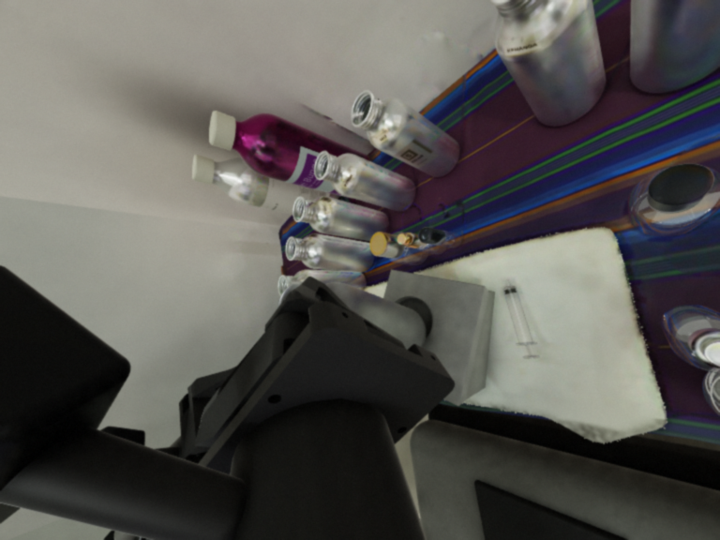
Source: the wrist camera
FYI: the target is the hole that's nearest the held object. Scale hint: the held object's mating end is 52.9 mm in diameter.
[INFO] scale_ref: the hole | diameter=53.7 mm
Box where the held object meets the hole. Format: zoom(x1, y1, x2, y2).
zoom(340, 250, 490, 400)
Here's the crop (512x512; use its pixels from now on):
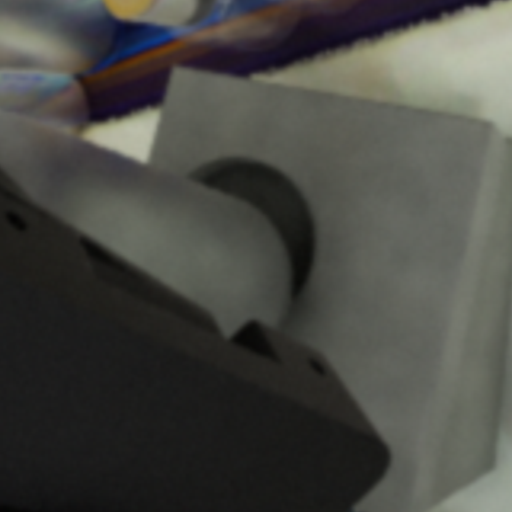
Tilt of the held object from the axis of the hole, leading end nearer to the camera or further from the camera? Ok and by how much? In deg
6.8° nearer
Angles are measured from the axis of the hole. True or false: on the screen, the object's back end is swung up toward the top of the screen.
True
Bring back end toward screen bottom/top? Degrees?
Toward screen bottom, 1.9°
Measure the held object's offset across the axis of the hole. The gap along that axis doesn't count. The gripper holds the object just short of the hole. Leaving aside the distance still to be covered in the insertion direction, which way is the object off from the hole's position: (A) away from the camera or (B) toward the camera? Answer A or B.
A
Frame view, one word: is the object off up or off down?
down
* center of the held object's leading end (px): (217, 279)
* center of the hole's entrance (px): (233, 238)
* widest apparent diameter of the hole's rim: 167 px
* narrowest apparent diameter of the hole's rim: 156 px
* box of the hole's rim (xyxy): [158, 157, 314, 324]
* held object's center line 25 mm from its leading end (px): (176, 270)
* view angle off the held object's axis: 29.3°
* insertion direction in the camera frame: [0.53, 0.25, 0.81]
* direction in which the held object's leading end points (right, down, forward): [0.62, 0.29, 0.73]
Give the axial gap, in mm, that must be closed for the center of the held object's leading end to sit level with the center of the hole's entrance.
Hard to tell from this far: probably 0 to 13 mm. A closer look would help.
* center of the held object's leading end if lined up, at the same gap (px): (228, 237)
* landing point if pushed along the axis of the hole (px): (222, 279)
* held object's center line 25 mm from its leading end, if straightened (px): (184, 274)
